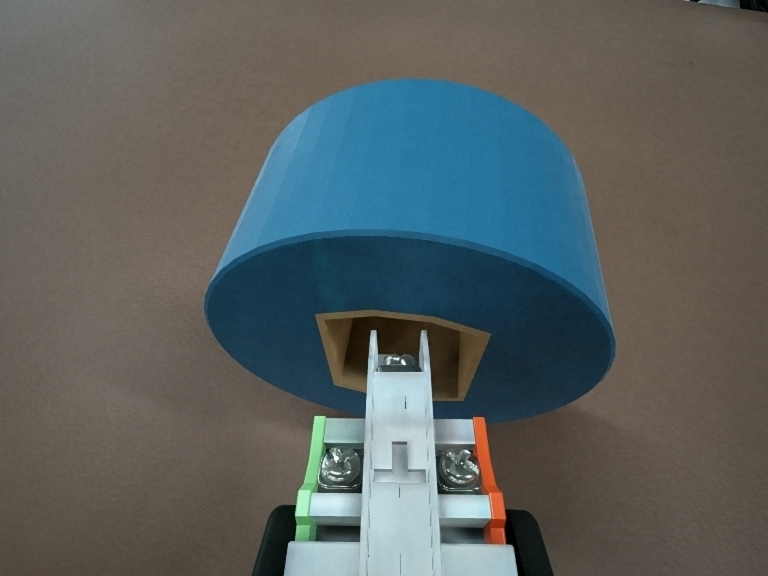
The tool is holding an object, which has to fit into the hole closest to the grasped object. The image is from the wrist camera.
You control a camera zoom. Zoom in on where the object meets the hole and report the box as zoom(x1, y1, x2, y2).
zoom(140, 126, 590, 576)
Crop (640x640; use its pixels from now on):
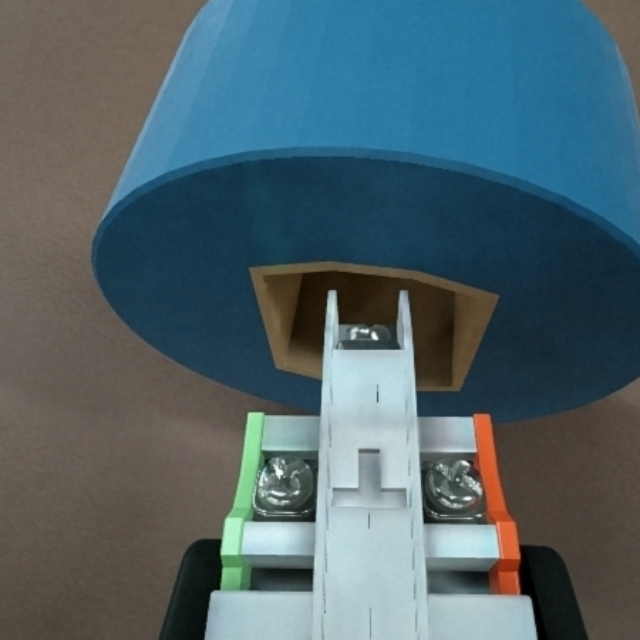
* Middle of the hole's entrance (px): (369, 338)
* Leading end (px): (367, 346)
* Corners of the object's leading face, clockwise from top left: (328, 285), (407, 285), (397, 391), (337, 391)
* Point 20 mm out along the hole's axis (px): (354, 459)
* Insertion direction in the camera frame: [0.13, -0.82, 0.56]
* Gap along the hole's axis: 5.2 mm
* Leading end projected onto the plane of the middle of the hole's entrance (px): (371, 315)
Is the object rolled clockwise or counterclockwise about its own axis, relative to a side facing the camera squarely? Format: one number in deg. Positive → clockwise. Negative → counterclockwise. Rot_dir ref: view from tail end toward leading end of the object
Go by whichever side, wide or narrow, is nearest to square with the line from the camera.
0
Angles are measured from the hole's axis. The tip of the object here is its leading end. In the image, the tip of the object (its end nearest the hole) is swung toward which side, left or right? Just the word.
left
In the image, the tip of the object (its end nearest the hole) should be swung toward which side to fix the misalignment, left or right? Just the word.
right
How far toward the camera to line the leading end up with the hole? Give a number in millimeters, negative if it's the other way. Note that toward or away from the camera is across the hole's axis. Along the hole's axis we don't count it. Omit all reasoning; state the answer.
-8.5
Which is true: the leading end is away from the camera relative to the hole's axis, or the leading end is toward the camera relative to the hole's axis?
Toward
